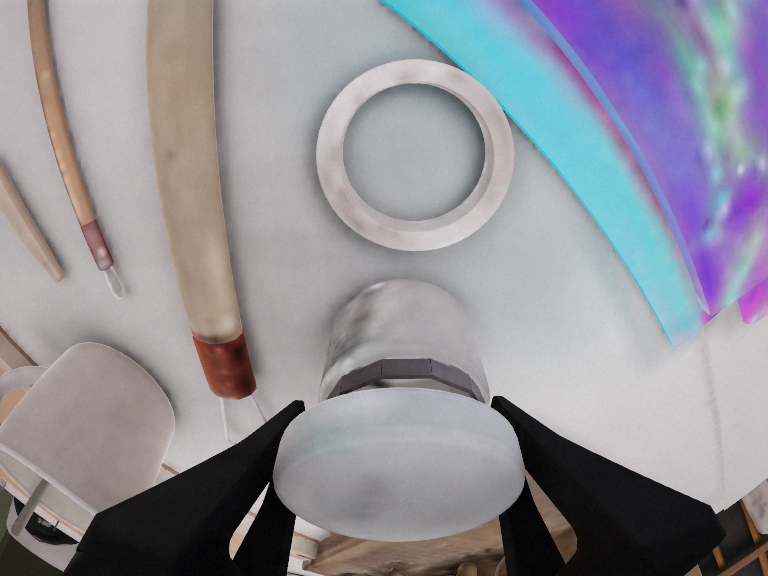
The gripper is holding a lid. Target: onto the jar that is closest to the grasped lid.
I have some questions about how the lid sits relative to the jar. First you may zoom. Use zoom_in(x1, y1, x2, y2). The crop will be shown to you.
zoom_in(230, 166, 640, 576)
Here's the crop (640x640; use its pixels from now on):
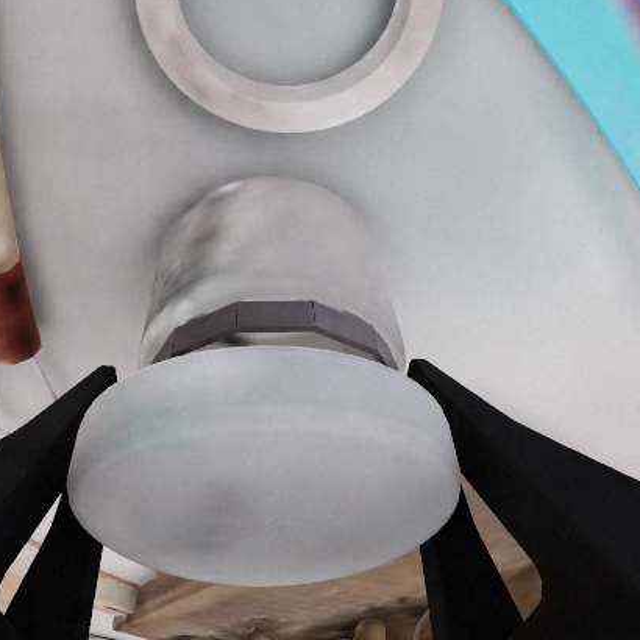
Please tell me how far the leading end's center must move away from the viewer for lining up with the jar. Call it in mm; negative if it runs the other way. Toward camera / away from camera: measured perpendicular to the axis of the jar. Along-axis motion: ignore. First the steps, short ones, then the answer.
Leading end at (263, 469), jar at (273, 416)
Gap along the axis ≈ 22.6 mm
Pushed straight on, it lands at (262, 369)
Its miss has a component of 47.1 px toward the viewer
Scale that way ≈ 3.11 px/mm
Offset = 47.1 / 3.11 = 15.1 mm
Answer: 15.1
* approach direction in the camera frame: [0.02, -0.51, 0.86]
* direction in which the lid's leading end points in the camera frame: [0.02, -0.52, 0.86]
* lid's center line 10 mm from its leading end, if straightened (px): (264, 522)
